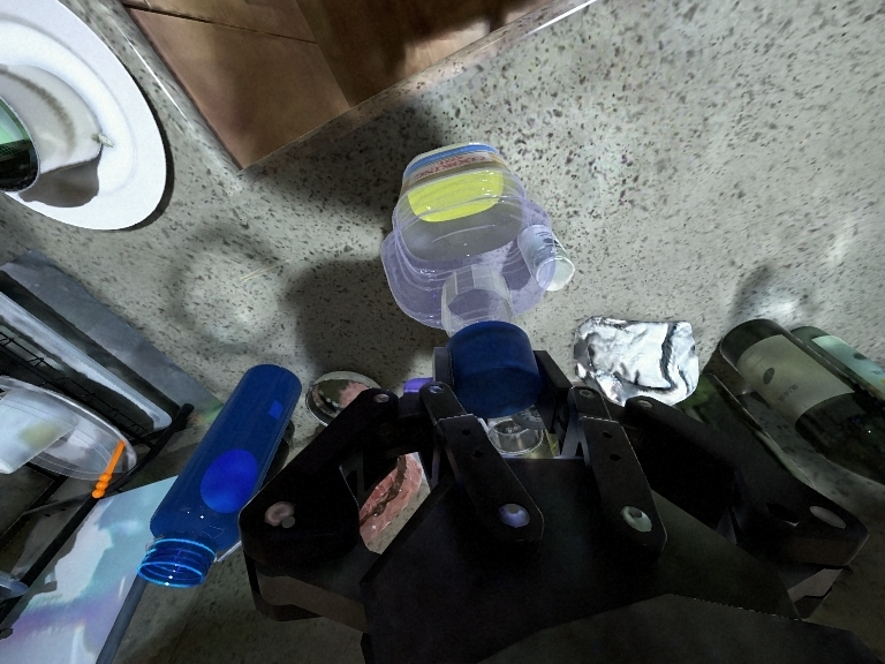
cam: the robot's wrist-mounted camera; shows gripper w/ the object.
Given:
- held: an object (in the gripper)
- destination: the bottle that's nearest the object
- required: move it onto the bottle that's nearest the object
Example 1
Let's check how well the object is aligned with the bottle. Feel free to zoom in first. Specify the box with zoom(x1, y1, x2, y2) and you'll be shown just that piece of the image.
zoom(390, 260, 550, 420)
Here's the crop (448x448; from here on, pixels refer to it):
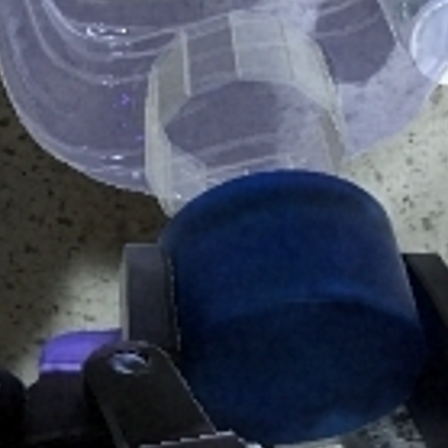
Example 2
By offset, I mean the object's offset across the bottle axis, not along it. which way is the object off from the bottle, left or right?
right
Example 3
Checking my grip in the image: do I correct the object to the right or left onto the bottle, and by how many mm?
Left, 2.0 mm
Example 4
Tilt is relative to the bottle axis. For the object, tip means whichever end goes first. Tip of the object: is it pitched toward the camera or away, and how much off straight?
Toward, 11°
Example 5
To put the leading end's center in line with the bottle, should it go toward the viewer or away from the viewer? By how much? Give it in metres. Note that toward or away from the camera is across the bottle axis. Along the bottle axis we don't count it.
Toward, 0.0127 m
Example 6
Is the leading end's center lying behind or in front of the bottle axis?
Behind
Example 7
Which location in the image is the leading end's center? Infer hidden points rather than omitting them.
[272, 249]
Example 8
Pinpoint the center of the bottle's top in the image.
[247, 163]
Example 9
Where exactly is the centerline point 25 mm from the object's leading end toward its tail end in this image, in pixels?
[293, 372]
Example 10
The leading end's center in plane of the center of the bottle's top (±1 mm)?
No
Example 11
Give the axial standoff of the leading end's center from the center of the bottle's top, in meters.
0.0090 m
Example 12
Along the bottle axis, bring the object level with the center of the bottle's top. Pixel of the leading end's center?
[267, 218]
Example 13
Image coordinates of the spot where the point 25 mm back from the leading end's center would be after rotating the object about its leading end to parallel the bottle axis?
[288, 353]
